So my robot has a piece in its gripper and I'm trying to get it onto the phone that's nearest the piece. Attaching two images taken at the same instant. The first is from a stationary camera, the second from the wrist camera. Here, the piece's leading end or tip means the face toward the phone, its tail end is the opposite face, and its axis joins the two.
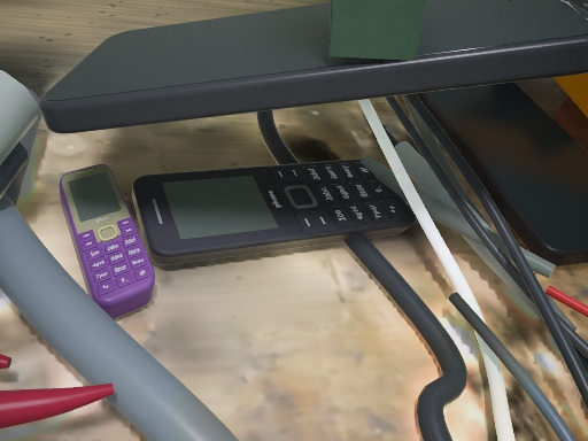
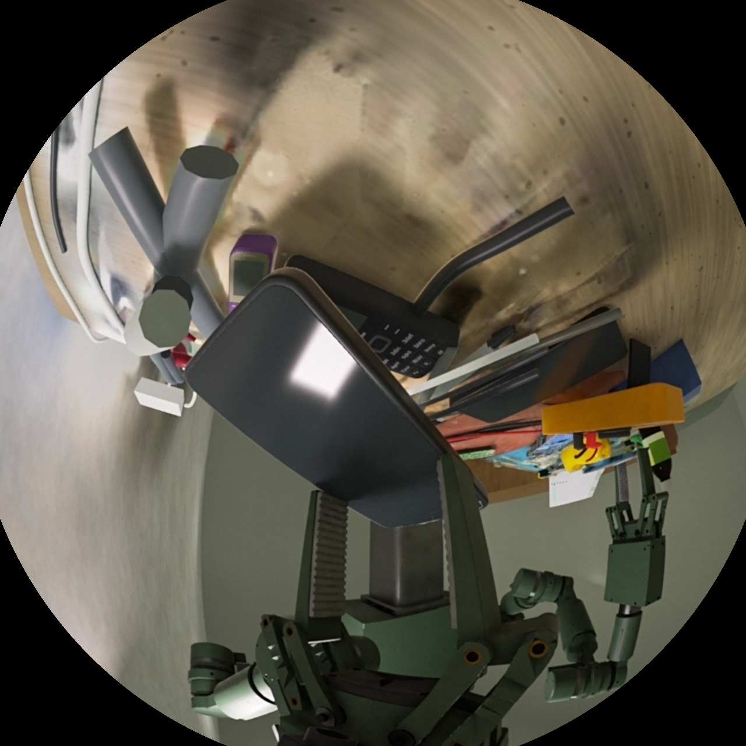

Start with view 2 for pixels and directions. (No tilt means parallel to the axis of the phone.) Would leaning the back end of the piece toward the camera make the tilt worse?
Yes
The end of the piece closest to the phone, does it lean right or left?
It leans right.
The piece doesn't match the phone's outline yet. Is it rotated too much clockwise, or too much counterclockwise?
It's rotated too much clockwise.
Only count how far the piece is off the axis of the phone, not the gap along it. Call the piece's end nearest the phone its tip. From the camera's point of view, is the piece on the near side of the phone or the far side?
The far side.
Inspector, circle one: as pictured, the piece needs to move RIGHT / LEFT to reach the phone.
Left
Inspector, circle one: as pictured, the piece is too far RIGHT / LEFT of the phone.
Right
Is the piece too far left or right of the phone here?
right
